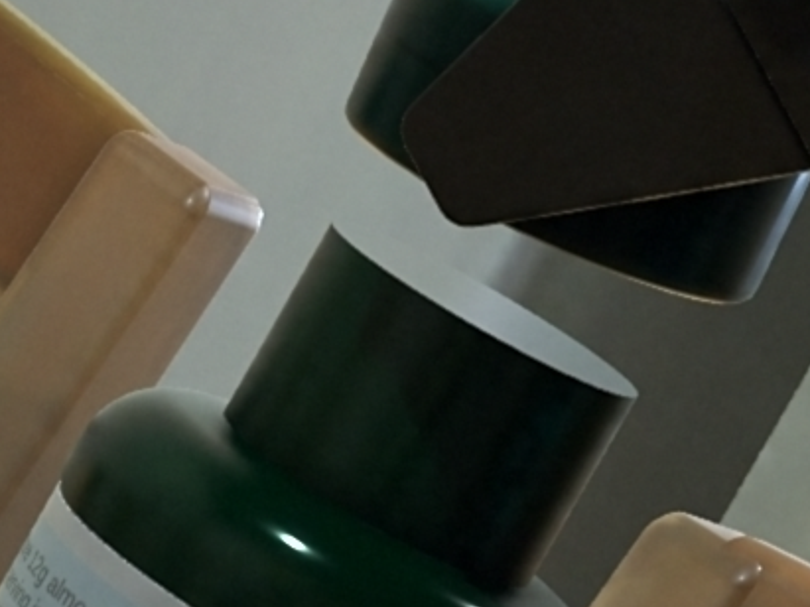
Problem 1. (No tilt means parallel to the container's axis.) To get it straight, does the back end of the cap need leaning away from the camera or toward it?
Away from the camera
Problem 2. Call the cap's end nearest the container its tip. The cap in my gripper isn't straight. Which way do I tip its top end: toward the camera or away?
Away from the camera.
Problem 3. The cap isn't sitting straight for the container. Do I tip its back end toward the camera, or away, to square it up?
Away
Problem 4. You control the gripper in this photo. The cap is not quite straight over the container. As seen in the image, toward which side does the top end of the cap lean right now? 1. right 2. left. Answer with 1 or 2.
2
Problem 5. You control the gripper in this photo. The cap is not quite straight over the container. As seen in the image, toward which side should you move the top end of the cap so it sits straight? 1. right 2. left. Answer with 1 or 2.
1
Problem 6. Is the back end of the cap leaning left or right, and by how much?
Left, 5°
